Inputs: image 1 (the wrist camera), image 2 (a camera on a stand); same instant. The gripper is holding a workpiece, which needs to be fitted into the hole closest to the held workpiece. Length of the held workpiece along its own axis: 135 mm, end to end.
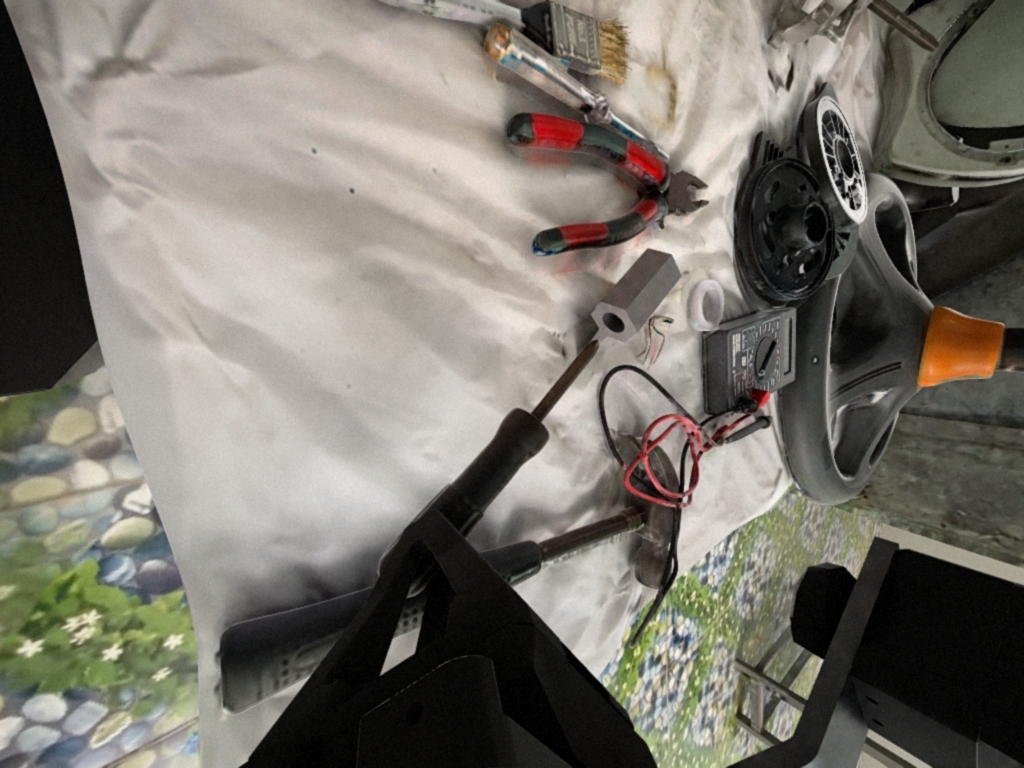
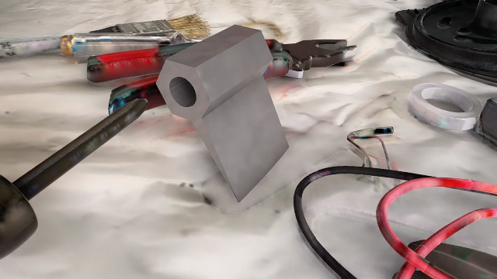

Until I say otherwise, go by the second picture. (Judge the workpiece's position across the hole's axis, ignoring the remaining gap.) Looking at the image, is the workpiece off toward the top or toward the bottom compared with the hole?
It's off toward the top of the image.
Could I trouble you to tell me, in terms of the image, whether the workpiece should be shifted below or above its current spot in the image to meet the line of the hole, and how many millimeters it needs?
Below, 3.8 mm
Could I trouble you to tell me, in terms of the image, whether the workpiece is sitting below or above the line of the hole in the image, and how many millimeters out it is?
Above, 3.8 mm
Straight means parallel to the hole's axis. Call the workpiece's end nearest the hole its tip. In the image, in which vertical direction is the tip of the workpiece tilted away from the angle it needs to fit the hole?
Up
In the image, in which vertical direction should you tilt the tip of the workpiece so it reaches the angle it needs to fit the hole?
Down
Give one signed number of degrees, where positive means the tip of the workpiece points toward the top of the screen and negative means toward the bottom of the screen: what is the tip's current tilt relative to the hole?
4
